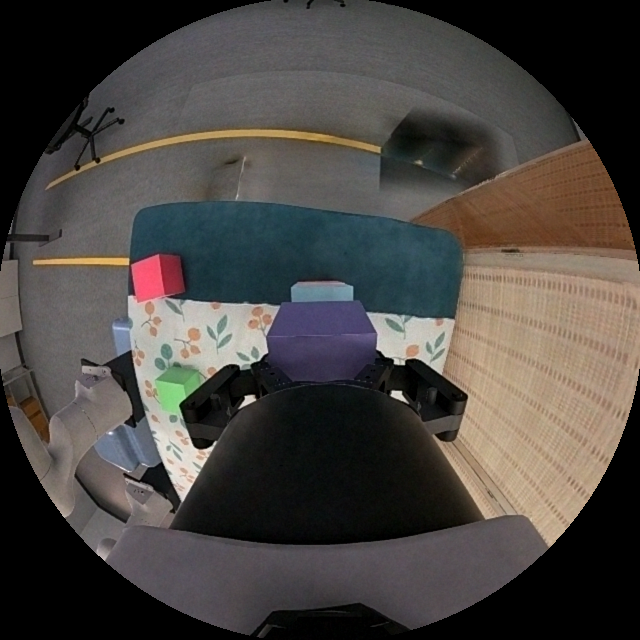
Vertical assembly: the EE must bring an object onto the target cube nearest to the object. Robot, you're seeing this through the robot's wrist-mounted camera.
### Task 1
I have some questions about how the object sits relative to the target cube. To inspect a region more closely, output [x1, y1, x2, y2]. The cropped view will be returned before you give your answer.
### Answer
[210, 220, 390, 400]
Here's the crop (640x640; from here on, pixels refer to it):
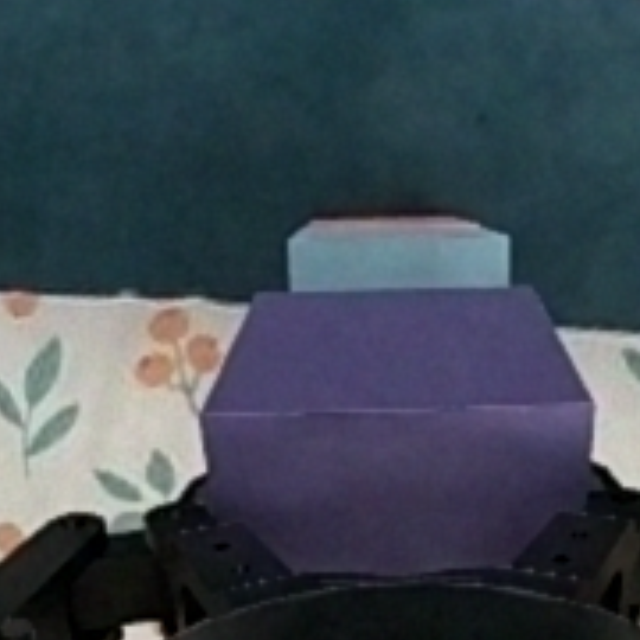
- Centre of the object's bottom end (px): (397, 413)
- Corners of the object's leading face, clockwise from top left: (255, 292), (532, 283), (522, 516), (280, 524)
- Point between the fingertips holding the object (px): (399, 488)
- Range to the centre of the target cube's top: 25.3 cm
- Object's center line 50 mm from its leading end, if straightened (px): (413, 478)
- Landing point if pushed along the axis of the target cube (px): (389, 378)
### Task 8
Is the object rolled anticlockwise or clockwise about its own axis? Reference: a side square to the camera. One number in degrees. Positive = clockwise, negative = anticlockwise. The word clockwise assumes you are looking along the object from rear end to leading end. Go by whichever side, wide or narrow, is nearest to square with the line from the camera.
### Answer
-1
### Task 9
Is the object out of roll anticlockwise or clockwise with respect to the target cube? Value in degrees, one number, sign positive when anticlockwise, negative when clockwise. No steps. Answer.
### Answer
1
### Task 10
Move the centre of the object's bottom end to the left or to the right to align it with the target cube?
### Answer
Right
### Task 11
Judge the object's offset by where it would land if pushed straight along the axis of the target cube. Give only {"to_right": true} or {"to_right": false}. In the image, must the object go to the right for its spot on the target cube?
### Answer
{"to_right": true}
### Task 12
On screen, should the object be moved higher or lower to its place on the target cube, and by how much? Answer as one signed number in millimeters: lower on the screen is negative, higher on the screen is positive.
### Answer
+10.0 mm
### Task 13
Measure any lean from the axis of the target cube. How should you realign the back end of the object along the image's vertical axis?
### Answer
Tilt it up
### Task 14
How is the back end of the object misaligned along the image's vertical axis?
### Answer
Tilted down
